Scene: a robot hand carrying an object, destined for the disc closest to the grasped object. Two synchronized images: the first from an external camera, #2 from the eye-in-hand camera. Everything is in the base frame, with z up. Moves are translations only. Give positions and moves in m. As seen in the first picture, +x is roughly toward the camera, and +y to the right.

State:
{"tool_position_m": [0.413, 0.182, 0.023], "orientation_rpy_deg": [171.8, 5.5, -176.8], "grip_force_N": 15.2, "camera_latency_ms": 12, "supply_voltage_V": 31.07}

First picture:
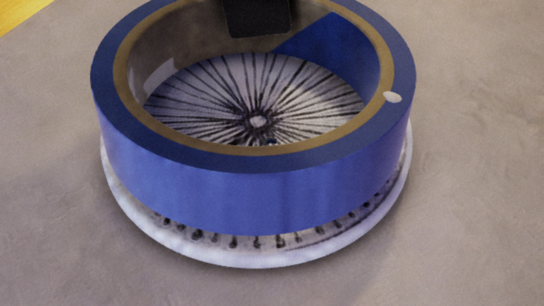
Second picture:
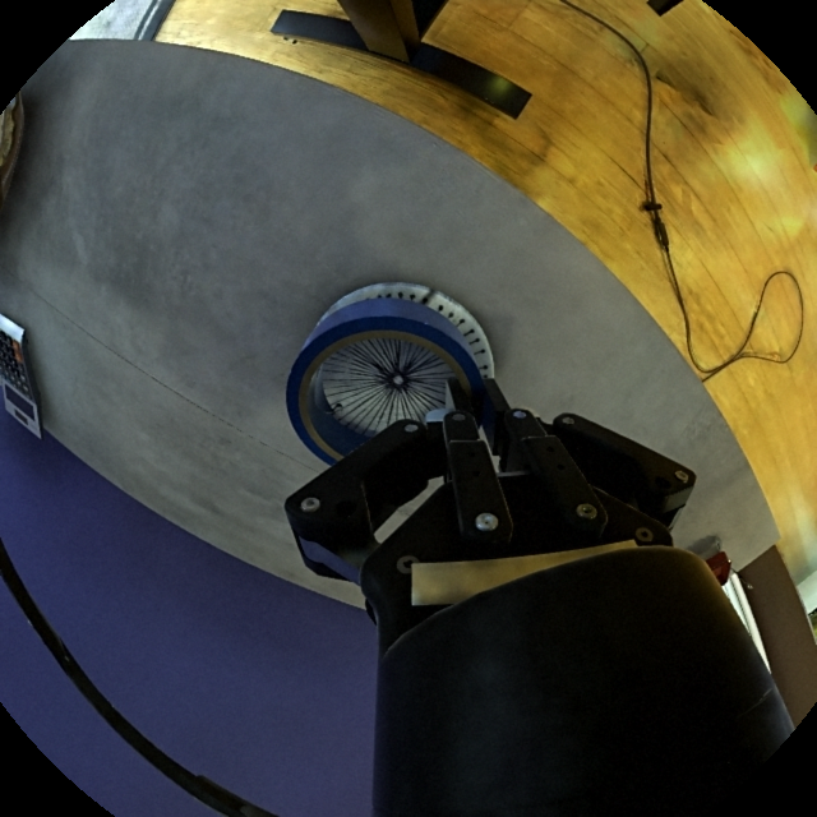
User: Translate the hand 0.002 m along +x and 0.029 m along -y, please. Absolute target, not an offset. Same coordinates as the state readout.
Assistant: [0.415, 0.153, 0.023]
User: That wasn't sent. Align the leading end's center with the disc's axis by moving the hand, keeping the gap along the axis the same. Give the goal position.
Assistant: [0.408, 0.182, 0.023]
